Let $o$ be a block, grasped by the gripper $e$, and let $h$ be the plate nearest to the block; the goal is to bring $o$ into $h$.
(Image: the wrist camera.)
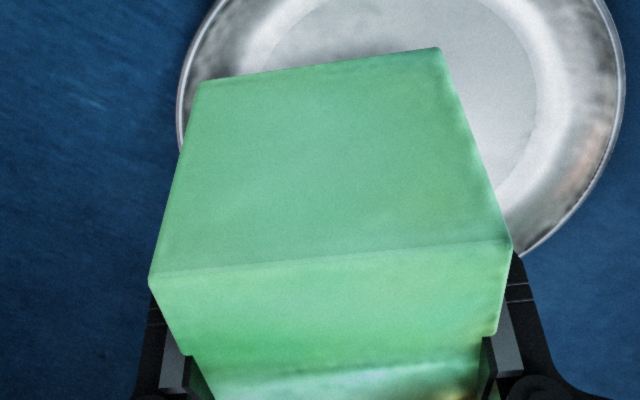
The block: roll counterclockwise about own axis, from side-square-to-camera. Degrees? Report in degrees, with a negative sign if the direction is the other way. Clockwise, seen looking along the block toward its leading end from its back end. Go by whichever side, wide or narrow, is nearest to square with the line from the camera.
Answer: +5

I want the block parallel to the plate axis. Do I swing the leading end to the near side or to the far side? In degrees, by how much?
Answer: Far side, 6 degrees

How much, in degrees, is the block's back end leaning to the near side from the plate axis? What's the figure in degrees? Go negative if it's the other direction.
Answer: -6

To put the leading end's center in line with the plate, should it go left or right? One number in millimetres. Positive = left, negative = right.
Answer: -21.3

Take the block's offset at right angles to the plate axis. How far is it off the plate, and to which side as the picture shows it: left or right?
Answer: 21.3 mm to the left

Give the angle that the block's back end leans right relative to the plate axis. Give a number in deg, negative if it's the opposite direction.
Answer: -1
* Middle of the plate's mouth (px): x=395, y=146
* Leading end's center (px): x=328, y=160
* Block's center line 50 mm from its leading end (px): x=329, y=289
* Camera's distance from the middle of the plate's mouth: 18.1 cm
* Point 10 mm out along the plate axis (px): x=399, y=164
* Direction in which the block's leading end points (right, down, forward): [0.01, -0.68, 0.73]
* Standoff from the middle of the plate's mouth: 6.3 mm
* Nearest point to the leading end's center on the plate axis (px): x=397, y=157
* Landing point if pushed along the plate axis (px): x=328, y=149
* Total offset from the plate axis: 21.3 mm
